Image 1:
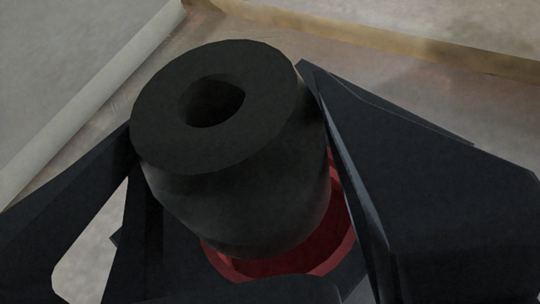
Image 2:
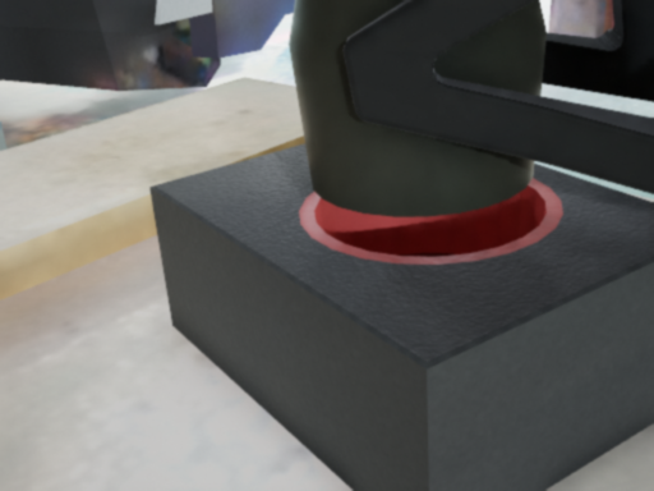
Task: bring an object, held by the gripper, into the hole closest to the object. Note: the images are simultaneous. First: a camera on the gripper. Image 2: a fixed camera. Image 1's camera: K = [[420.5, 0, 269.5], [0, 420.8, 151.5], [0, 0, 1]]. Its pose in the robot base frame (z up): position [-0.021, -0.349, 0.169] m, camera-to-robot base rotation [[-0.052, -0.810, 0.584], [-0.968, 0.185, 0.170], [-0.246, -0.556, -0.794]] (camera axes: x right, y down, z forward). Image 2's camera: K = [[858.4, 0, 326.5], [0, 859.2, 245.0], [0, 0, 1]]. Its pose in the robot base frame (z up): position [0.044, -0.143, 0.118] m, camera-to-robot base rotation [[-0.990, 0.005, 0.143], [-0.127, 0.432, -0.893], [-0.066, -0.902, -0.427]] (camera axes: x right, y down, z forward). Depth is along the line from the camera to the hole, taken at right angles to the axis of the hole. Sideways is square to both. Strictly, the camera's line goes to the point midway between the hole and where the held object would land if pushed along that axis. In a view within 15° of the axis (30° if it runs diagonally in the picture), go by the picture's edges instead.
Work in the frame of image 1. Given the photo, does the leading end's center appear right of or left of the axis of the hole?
Left
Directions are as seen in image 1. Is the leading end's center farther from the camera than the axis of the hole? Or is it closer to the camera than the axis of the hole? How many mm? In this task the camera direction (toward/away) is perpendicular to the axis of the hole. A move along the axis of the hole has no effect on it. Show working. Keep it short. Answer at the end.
Image 1: leading end at [259, 191], hole at [277, 206]
Image 2: leading end at [420, 173], hole at [428, 205]
Let g be the gap along the axis, d the offset away from image 1's camera, and s the offset to the right in image 1
s ≈ -3.0 mm
In image 1 it looks 7.1 mm out along the axis: 0.51 g + 0.86 d + 0.02 s = 7.1
In image 2 it looks 7.1 mm out along the axis: 0.92 g - 0.13 d + 0.37 s = 7.1
Solving: g = 9.3 mm, d = 2.8 mm
Answer: Farther, 2.8 mm
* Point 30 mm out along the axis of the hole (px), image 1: [253, 159]
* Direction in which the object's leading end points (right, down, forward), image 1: [0.24, 0.57, 0.79]
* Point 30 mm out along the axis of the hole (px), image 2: [426, 75]
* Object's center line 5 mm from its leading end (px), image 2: [419, 151]
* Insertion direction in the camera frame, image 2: [0.07, 0.90, 0.43]
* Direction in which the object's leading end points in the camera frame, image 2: [0.08, 0.90, 0.42]
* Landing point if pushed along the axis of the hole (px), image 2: [421, 212]
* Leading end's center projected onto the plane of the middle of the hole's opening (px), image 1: [266, 204]
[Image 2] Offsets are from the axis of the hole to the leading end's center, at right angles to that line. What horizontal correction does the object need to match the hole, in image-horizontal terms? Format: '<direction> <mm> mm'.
right 1.6 mm
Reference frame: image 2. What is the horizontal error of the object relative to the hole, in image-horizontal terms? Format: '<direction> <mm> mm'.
left 1.6 mm
